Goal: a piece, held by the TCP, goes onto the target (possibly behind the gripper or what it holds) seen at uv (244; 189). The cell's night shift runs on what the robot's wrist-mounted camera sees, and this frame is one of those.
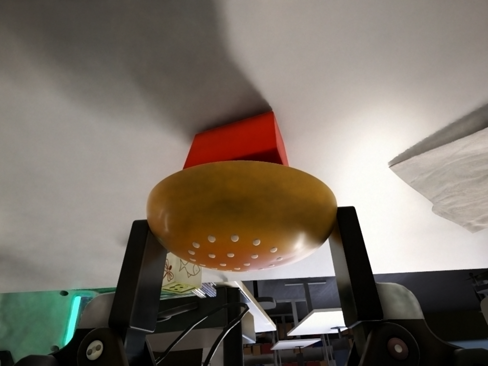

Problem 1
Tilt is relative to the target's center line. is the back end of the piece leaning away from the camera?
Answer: yes
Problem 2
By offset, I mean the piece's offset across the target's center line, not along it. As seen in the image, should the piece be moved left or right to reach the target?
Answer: Right
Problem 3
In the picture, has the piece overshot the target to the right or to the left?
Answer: It has overshot to the left.
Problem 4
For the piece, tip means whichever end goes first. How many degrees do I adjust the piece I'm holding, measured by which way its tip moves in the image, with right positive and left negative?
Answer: -3°
